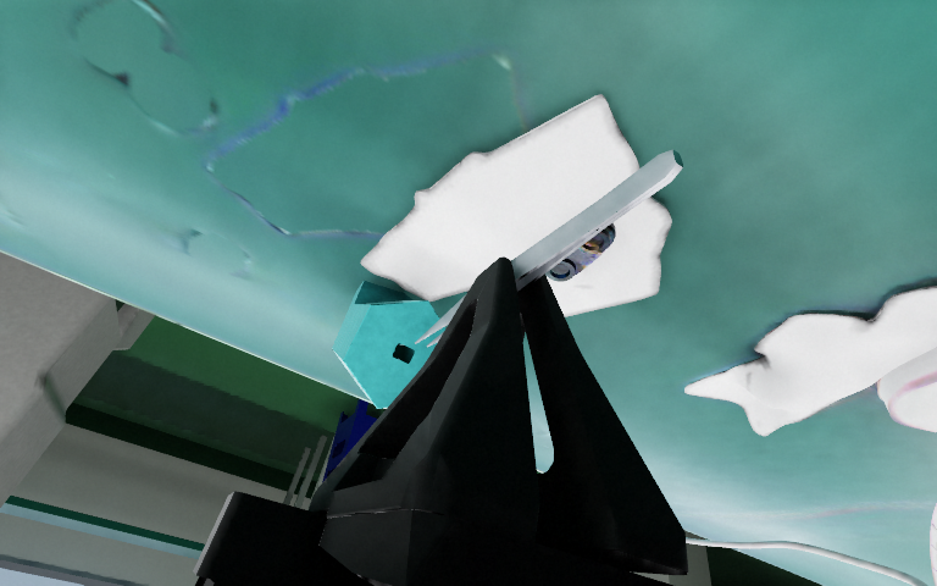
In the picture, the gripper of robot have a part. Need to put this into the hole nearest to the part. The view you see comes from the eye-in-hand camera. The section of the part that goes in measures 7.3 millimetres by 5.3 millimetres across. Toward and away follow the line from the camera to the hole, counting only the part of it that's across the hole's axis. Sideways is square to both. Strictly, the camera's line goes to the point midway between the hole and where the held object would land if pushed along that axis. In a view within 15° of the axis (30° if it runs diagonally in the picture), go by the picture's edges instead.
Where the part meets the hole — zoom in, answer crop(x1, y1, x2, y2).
crop(340, 280, 470, 410)
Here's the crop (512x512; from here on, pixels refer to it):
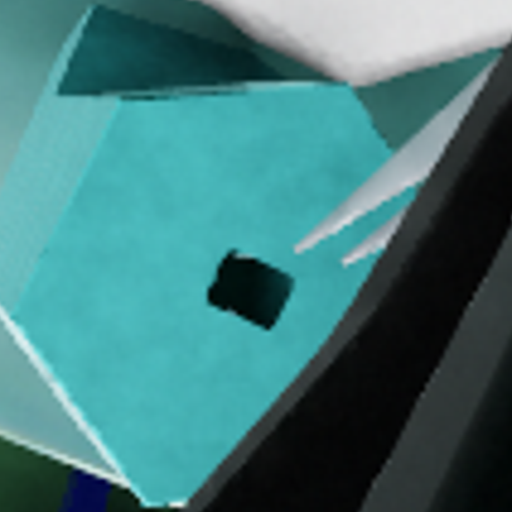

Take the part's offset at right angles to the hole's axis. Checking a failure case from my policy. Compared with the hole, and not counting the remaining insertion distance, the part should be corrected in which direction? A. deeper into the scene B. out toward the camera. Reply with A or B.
B

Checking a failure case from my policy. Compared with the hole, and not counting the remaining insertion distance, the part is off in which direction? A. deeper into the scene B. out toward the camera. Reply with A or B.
A

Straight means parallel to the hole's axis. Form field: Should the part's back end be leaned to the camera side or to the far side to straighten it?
The back end should be leaned 3° to the camera side.

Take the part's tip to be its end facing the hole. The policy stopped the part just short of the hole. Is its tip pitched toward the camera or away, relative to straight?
Its tip is pitched toward the camera.

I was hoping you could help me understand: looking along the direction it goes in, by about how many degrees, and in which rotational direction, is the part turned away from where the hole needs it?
10° counterclockwise

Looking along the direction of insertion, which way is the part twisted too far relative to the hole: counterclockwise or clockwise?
counterclockwise

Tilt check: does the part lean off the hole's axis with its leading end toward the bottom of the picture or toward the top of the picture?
Down

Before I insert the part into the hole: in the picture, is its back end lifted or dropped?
Lifted
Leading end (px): (320, 255)
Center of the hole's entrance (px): (250, 289)
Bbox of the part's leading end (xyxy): [292, 244, 348, 266]
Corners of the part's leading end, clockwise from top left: (293, 244), (348, 259), (347, 266), (292, 252)
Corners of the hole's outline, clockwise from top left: (228, 246), (298, 278), (272, 332), (202, 301)
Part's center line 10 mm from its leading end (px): (367, 222)
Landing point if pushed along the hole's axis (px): (312, 253)
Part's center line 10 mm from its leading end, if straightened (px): (349, 265)
